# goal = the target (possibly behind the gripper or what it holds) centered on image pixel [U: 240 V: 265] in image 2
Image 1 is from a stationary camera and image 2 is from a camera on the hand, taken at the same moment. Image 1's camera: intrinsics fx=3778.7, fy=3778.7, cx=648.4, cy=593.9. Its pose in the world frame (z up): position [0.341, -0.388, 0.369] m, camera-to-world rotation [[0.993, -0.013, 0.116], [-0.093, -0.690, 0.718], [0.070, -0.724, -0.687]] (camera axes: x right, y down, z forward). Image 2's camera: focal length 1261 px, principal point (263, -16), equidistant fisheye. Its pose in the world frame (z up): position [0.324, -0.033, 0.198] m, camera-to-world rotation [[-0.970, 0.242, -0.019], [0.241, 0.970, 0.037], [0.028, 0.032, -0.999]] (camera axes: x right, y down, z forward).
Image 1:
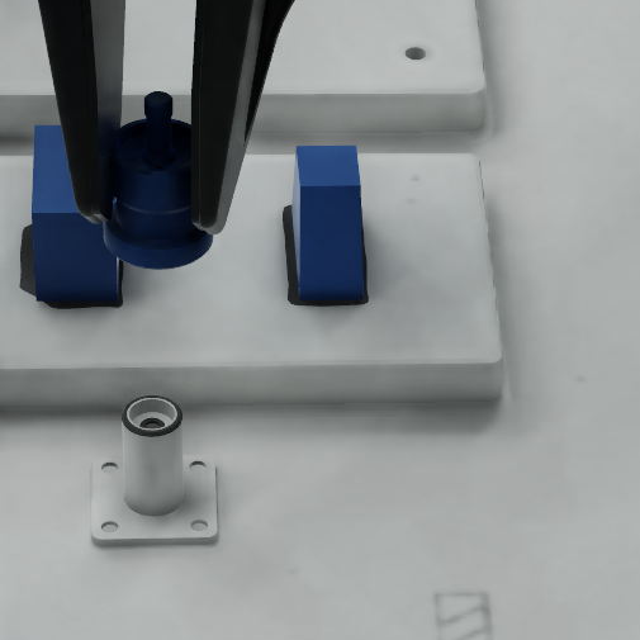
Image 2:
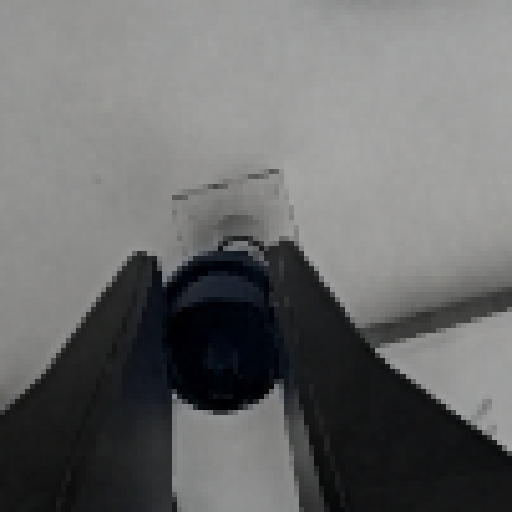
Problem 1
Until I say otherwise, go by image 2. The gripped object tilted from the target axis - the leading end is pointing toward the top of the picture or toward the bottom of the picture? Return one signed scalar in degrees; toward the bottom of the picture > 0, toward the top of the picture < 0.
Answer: -3.6
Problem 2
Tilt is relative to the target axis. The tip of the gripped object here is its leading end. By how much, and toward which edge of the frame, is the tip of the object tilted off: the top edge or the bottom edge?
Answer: 3.6° toward the top edge
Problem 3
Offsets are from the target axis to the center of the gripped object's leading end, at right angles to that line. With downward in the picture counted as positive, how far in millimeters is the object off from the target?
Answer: -3.5 mm
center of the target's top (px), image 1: (151, 413)
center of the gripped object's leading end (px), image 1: (158, 239)
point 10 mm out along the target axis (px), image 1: (150, 358)
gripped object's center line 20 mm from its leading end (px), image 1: (158, 111)
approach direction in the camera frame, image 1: [-0.07, 0.72, 0.69]
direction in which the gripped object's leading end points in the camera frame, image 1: [-0.08, 0.76, 0.64]
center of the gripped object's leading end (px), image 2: (222, 308)
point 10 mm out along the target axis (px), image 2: (241, 283)
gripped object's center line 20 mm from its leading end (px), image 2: (221, 376)
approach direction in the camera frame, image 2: [-0.03, -0.03, 1.00]
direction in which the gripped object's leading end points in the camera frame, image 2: [-0.03, -0.09, 1.00]
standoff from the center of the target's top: 33.6 mm
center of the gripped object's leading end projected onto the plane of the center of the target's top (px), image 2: (223, 241)
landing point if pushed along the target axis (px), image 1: (163, 432)
